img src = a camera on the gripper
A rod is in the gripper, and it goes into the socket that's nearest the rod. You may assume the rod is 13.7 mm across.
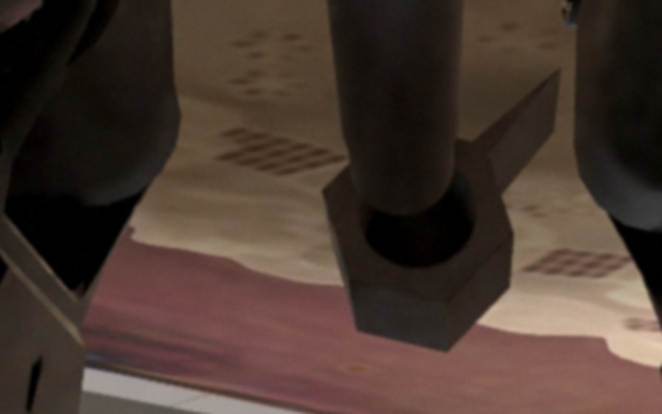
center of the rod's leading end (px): (401, 167)
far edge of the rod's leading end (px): (398, 118)
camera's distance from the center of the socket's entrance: 29.0 cm
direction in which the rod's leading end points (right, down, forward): [0.05, 0.38, 0.92]
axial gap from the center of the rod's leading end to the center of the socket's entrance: 0.0256 m
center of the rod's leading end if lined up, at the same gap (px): (413, 146)
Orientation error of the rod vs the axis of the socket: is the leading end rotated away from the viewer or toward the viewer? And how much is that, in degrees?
away, 1 degree
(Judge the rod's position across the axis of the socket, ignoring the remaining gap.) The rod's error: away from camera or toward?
Toward the camera.
